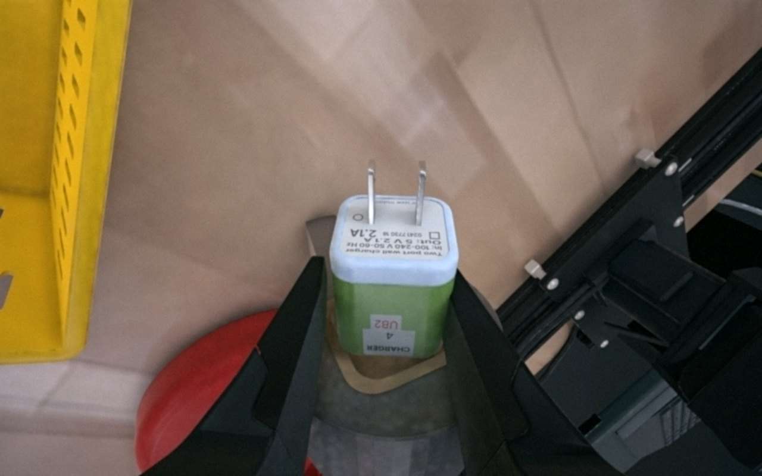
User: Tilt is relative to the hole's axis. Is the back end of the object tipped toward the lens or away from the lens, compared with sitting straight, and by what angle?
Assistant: Toward the lens, 2°

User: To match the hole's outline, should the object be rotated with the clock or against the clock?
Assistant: against

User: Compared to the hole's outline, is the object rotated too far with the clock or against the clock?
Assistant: with
